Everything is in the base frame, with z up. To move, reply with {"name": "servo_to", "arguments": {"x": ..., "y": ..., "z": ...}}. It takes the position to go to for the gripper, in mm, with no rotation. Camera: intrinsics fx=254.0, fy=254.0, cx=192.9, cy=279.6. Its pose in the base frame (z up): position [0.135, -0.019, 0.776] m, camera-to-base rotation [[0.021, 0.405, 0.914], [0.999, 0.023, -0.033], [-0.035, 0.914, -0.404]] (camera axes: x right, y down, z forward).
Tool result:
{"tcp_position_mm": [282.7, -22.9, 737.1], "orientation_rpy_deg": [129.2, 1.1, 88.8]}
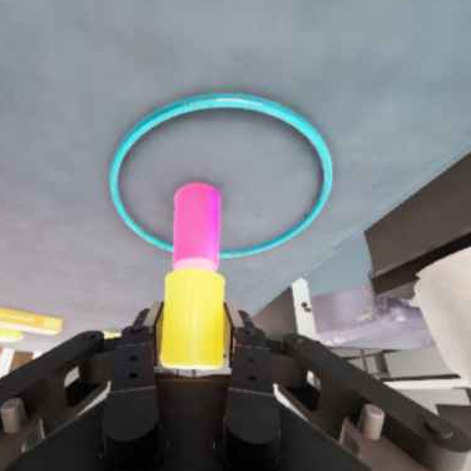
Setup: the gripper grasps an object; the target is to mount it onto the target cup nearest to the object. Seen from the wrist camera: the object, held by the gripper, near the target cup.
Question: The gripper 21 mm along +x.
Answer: {"name": "servo_to", "arguments": {"x": 303.7, "y": -22.9, "z": 737.1}}
